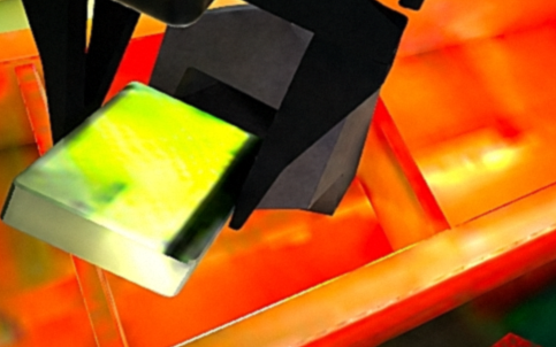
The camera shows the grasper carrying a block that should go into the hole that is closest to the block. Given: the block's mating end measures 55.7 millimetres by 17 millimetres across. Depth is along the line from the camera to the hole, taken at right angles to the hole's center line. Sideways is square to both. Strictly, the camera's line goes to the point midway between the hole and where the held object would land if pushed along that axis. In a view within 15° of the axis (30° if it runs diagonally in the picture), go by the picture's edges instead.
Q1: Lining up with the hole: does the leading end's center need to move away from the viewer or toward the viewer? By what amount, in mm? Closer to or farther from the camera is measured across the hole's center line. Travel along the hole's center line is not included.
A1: 2.7 mm away

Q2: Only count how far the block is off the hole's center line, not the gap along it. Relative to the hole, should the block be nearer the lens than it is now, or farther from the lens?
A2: Farther

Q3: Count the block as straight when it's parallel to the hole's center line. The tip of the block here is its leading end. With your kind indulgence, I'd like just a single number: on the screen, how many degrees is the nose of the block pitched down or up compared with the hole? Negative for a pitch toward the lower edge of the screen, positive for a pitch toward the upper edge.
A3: +13°

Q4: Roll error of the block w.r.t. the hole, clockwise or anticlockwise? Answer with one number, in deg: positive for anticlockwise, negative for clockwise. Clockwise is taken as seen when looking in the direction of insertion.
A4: -2

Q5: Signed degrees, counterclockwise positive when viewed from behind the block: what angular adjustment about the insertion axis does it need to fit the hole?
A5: +2

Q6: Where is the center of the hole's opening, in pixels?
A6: x=238, y=114

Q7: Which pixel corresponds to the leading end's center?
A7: x=195, y=128

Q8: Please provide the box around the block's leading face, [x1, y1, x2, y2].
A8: [120, 81, 273, 173]

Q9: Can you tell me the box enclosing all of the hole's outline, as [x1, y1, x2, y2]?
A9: [171, 67, 308, 161]

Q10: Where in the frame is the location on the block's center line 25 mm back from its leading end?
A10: x=161, y=165

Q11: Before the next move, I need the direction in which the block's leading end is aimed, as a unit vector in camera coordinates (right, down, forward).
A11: [0.18, -0.44, 0.88]

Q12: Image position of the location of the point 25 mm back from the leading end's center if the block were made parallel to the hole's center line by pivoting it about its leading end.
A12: x=154, y=148

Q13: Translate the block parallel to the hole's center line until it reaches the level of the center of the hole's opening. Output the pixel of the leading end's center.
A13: x=240, y=105
